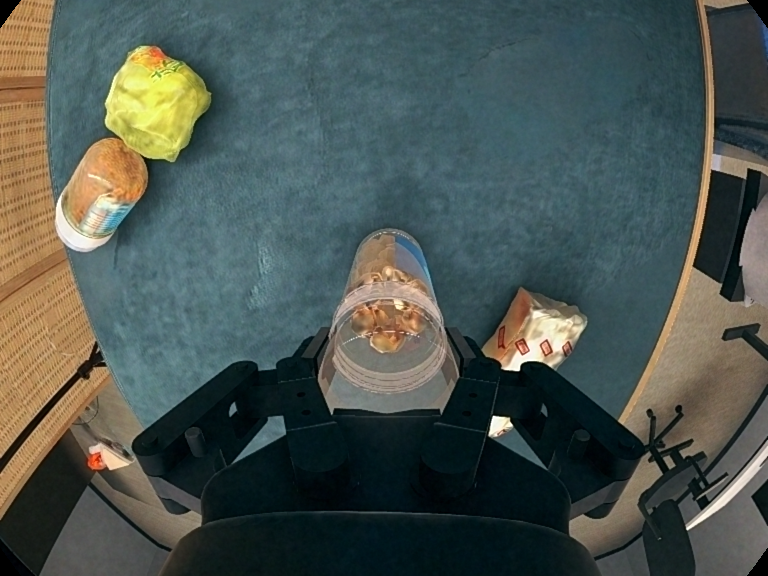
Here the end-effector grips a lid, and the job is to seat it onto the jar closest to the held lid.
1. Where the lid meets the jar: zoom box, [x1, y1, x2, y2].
[260, 240, 490, 470]
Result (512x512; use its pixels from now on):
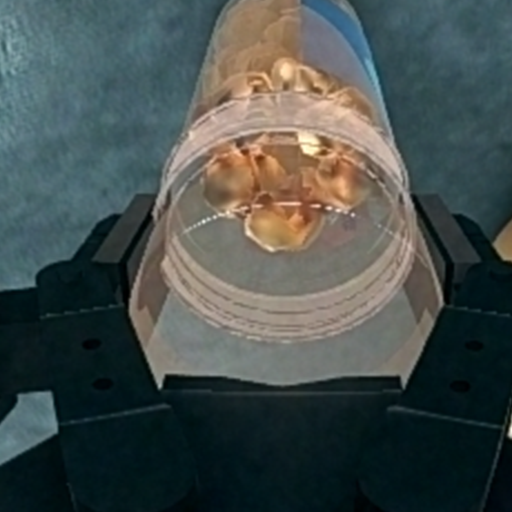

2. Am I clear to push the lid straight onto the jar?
No. Tilt the lid's tail end 5° away from the camera, pivoting on its leading end. Shift the lid 0.6 mm left. Then guide it straight on.

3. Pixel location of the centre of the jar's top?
(284, 246)

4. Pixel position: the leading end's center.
(286, 290)

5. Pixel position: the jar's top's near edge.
(286, 125)

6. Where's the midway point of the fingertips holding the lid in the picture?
(287, 240)

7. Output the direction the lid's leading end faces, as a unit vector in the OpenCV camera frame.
[0.01, -0.34, 0.94]

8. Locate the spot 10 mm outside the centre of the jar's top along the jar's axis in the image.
(283, 277)

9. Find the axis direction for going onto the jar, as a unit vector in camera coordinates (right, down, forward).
[0.02, -0.43, 0.90]

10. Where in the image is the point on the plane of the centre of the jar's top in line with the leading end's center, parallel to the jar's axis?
(287, 247)

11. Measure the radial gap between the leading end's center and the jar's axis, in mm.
0.7
